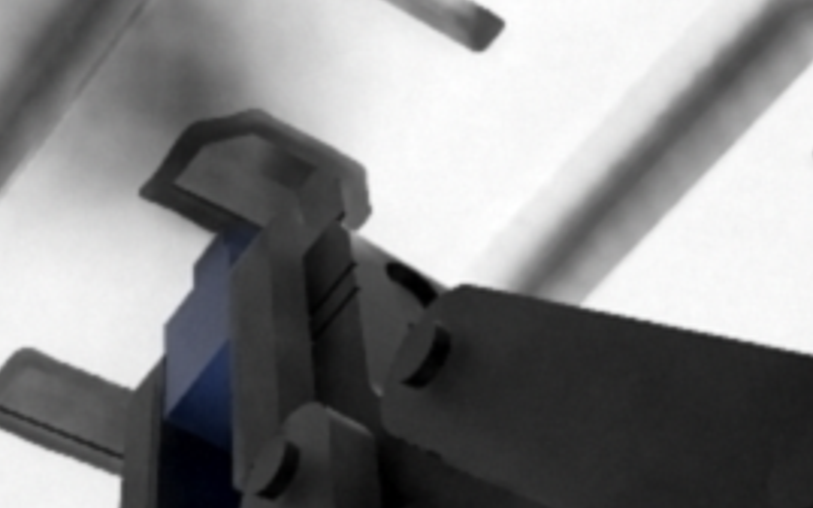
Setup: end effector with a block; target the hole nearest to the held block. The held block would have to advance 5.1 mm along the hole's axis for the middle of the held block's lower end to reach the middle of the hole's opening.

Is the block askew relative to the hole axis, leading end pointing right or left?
Right
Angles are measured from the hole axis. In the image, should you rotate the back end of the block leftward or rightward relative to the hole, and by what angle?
Rightward, 4°
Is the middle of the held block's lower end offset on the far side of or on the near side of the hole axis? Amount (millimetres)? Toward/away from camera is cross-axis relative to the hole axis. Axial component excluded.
Far side, 7 mm
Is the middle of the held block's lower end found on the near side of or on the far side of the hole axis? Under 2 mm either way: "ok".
Far side
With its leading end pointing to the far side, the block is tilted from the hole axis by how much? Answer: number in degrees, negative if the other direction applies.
7
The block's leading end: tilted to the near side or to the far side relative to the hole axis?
Far side
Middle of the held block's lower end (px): (277, 274)
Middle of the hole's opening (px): (270, 190)
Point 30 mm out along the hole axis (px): (311, 379)
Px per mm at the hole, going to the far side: 7.5
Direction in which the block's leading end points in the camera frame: [-0.07, -0.54, 0.84]
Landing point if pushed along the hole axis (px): (271, 244)
